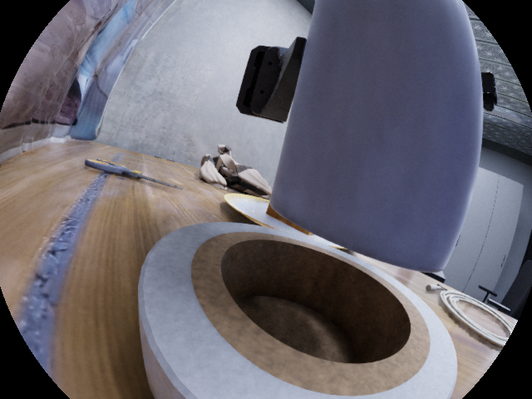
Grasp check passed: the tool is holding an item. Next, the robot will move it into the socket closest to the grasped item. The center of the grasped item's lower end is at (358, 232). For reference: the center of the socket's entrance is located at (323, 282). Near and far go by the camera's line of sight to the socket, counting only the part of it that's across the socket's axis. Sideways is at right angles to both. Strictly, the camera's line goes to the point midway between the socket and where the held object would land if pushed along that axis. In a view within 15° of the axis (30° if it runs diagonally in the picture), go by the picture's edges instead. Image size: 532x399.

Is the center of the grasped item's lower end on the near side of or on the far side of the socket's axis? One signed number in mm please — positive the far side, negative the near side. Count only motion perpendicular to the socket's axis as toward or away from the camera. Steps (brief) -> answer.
Bottom at (358, 232), socket at (323, 282)
Gap along the axis ≈ 21.9 mm
Pushed straight in, it lands at (335, 281)
Its miss has a component of 6.2 px to the far side
Scale that way ≈ 0.99 px/mm
Offset = 6.2 / 0.99 = 6.3 mm
Final answer: 6.3
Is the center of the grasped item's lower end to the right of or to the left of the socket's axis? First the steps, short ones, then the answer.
Bottom at (358, 232), socket at (323, 282)
Gap along the axis ≈ 21.9 mm
Pushed straight in, it lands at (335, 281)
Its miss has a component of 10.3 px right
Scale that way ≈ 2.47 px/mm
Offset = 10.3 / 2.47 = 4.2 mm
Final answer: right
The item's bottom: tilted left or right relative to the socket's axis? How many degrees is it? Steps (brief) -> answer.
Bottom at (358, 232)
50 mm back along its center line: (389, 112)
If it were straight, that would be at (391, 113)
The difference has a component of 2.7 px left
At about 2.38 px/mm, that's 2.7 / 2.38 = 1.1 mm
Its rear end leans asin(1.1 / 50) = 1° that way, so its bottom points right
Final answer: right, 1 degree
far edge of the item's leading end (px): (359, 224)
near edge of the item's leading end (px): (354, 253)
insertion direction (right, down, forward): [-0.31, 0.94, 0.12]
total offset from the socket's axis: 7.5 mm
